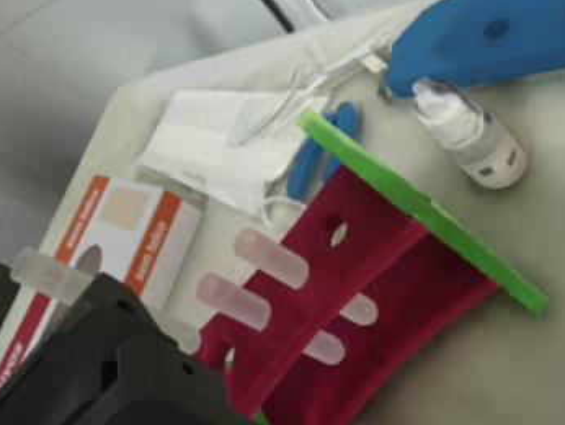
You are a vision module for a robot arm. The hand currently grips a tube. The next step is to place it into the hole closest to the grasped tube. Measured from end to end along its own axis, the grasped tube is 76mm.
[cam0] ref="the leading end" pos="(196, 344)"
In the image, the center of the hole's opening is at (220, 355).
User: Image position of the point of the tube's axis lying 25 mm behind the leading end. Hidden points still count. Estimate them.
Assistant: (145, 320)
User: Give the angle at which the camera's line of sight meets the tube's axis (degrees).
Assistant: 50.8
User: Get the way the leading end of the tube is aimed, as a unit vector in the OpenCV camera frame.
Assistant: [0.72, 0.49, 0.48]
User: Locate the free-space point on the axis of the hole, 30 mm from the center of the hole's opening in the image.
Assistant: (161, 329)
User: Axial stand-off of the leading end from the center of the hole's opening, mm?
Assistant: 10 mm
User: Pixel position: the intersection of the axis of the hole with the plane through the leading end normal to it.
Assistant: (201, 346)
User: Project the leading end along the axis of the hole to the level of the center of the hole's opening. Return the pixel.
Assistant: (215, 352)
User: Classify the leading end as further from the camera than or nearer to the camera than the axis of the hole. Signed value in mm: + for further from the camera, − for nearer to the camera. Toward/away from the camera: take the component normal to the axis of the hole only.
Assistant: 3
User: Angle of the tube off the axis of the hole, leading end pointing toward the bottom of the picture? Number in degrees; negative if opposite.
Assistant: 0.8
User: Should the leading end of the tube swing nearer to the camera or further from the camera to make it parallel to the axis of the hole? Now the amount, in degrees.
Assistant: 0.9° further
